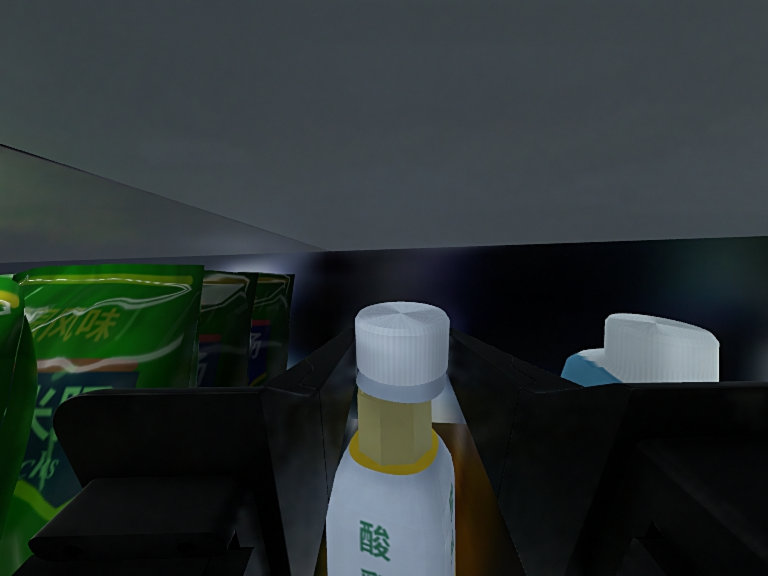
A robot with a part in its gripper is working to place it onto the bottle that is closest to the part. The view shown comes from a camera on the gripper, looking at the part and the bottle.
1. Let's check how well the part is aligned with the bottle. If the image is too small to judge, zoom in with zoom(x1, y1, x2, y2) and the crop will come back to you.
zoom(280, 290, 460, 470)
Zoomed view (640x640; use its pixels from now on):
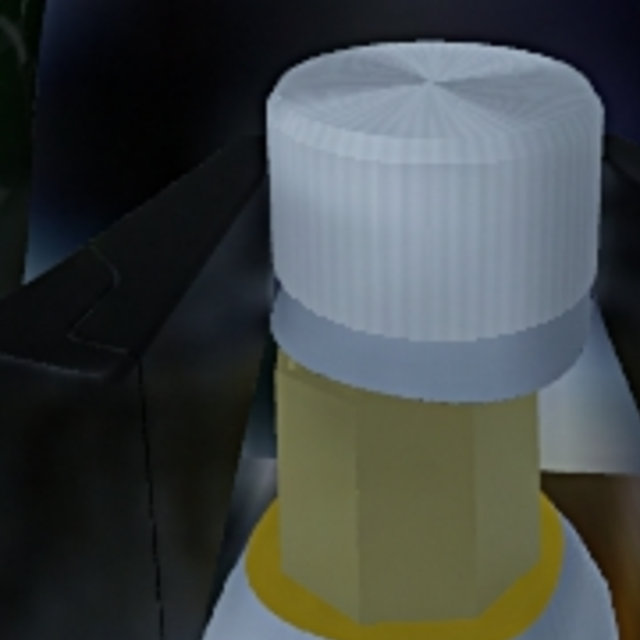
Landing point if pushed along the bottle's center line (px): x=433, y=342
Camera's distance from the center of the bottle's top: 11.3 cm
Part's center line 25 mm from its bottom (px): x=432, y=94
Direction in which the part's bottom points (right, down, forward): [0.02, 0.98, 0.21]
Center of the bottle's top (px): x=403, y=342
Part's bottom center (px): x=432, y=298

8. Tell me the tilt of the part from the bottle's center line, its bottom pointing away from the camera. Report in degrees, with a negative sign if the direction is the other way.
10

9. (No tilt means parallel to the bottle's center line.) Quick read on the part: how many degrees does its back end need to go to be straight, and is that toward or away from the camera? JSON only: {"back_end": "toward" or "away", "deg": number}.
{"back_end": "away", "deg": 10}
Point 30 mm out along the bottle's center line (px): x=398, y=87

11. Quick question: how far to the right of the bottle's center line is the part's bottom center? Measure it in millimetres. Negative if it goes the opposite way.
3

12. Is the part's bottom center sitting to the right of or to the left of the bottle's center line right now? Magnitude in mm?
Right, 3 mm
